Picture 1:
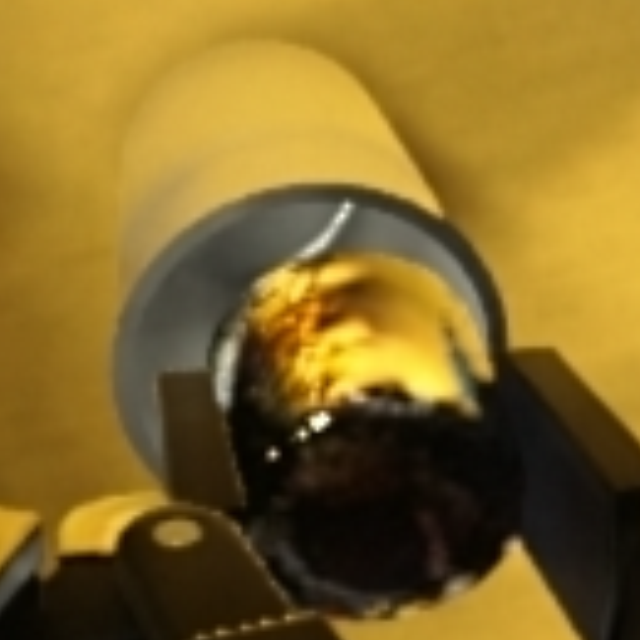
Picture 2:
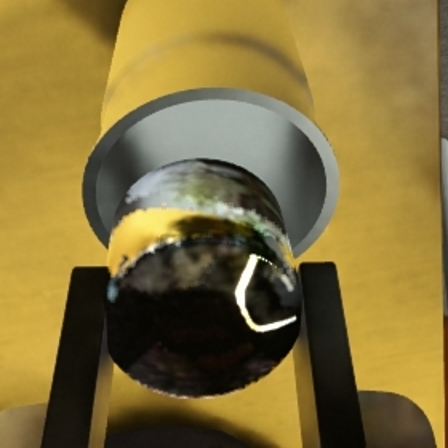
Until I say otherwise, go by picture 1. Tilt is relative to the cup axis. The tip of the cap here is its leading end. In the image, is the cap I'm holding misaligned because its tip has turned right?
Yes

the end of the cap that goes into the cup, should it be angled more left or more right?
left

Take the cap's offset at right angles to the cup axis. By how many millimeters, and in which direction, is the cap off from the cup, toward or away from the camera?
3 mm toward the camera

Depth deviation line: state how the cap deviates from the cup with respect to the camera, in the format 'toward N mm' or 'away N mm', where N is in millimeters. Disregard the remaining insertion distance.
toward 3 mm

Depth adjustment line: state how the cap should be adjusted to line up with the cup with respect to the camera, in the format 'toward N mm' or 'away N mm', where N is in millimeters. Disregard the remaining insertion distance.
away 3 mm

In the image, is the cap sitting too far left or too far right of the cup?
Right

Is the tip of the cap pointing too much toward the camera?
Yes

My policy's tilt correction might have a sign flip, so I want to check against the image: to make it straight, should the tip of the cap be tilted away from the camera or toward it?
The tip should be tilted away from the camera.

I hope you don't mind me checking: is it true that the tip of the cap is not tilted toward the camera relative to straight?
No
